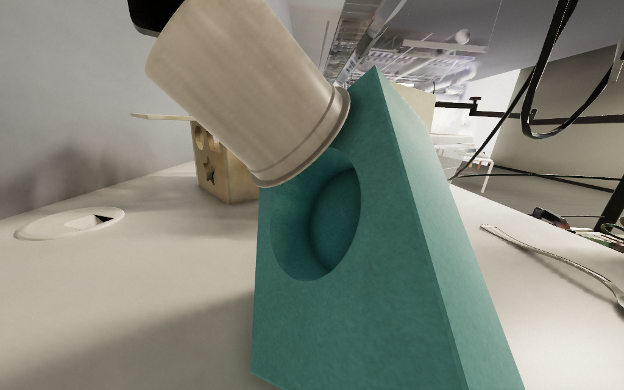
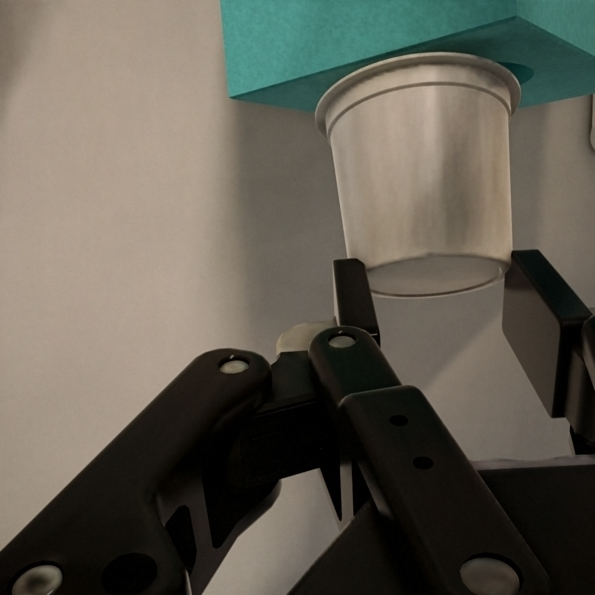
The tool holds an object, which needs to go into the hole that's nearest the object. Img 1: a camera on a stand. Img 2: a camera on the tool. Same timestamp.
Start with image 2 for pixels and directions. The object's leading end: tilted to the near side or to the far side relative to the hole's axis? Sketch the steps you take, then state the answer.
If it were straight, the object would be seen about 80° from end-on
It's seen about 62° from end-on
Its back end leans 80 - 62 = 18° to the near side, so its leading end points to the far side
=> Far side
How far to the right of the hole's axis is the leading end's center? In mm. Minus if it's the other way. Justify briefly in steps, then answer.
Leading end at (415, 110), hole at (435, 88)
Gap along the axis ≈ 10.6 mm
Pushed straight in, it lands at (412, 67)
Its miss has a component of 21.0 px left
Scale that way ≈ 3.82 px/mm
Offset = 21.0 / 3.82 = 5.5 mm
=> -5.5
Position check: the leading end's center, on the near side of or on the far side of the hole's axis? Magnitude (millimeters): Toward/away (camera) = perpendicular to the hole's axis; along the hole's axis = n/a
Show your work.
Image 2: leading end at (415, 110), hole at (435, 88)
Image 1: leading end at (295, 135), hole at (305, 209)
Let g be the gap along the axis, d the offset away from image 2's camera, and s the offset to the right in image 2
s ≈ -5.5 mm
In image 2 it looks 4.8 mm out along the axis: 0.98 g + 0.2 d = 4.8
In image 1 it looks -27.9 mm across the axis (down is positive): 1.0 d + 0.03 s = -27.9
Solving: g = 10.6 mm, d = -27.7 mm
=> 27.7 mm to the near side
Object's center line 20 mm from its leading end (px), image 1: (256, 94)
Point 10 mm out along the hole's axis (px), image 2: (437, 123)
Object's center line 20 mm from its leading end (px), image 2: (422, 184)
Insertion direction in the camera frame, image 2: [-0.08, -0.99, -0.06]
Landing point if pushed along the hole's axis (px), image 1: (314, 145)
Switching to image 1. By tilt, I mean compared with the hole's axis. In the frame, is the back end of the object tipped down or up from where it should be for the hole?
up
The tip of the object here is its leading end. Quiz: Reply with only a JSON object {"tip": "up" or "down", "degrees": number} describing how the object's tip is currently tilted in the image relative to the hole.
{"tip": "down", "degrees": 18}
